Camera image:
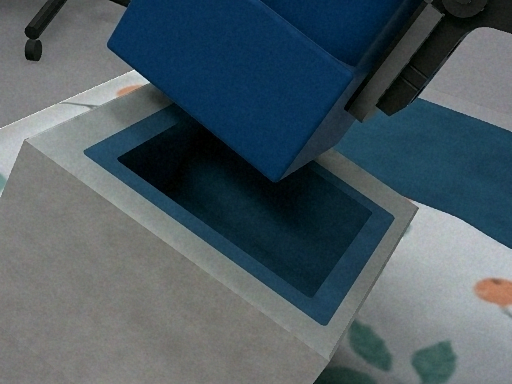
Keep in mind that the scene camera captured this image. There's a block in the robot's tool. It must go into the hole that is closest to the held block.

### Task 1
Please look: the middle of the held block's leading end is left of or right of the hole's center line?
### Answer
Left
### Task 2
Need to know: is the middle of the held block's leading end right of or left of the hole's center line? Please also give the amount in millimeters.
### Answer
20.0 mm left
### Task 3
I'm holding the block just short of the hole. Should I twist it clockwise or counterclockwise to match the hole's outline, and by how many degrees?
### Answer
Counterclockwise, 3 degrees.
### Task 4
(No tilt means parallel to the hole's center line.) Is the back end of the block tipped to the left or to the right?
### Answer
right
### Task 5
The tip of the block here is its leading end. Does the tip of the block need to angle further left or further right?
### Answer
Further right
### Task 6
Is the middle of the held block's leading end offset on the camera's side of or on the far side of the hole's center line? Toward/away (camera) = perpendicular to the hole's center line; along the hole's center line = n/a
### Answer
Far side
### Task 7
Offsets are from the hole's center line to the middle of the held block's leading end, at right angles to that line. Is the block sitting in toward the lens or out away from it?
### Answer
out
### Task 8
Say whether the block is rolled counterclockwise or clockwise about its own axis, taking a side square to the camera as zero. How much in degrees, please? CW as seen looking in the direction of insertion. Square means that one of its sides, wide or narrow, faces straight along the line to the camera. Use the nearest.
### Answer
14° clockwise
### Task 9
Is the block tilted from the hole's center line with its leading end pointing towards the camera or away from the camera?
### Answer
Towards
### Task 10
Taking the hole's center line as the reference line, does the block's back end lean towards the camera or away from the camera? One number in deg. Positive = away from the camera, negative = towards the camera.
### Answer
5
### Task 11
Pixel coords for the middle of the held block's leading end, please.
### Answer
(230, 100)
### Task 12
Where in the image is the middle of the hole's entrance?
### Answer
(256, 188)
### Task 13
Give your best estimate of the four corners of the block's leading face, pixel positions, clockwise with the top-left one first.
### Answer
(102, 46), (196, 34), (336, 146), (274, 185)
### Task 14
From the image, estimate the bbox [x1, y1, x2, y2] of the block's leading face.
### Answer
[102, 34, 336, 185]
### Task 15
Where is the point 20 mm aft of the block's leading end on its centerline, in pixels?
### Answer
(265, 48)
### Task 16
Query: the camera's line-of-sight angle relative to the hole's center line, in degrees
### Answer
62
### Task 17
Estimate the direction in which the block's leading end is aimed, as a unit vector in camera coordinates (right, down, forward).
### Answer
[-0.54, 0.75, 0.39]
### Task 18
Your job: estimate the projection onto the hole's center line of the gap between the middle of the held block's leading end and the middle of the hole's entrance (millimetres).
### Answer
10.8
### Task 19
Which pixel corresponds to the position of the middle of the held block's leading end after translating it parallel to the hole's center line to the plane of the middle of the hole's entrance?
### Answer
(215, 127)
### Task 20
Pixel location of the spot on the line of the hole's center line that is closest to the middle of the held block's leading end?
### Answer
(273, 160)
